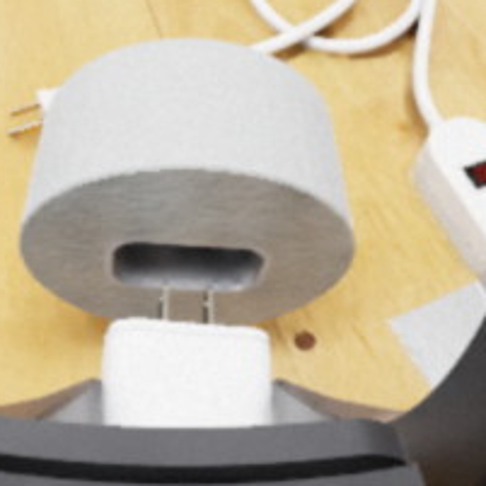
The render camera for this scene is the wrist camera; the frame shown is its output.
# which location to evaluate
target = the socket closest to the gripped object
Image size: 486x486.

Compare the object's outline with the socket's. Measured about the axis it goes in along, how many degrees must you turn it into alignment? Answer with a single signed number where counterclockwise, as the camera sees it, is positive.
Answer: +8 degrees

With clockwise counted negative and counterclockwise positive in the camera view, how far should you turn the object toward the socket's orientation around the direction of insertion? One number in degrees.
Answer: +8°

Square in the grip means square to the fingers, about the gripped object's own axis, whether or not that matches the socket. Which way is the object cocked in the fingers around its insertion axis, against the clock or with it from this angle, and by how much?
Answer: With the clock, 13°

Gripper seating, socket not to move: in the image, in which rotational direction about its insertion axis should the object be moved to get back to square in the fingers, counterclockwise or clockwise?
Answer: Counterclockwise

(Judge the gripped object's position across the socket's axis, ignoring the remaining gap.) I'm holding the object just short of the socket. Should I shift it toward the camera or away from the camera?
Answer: I should shift it away from the camera.

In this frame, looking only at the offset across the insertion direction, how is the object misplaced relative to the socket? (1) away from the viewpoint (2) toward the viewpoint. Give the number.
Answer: 2
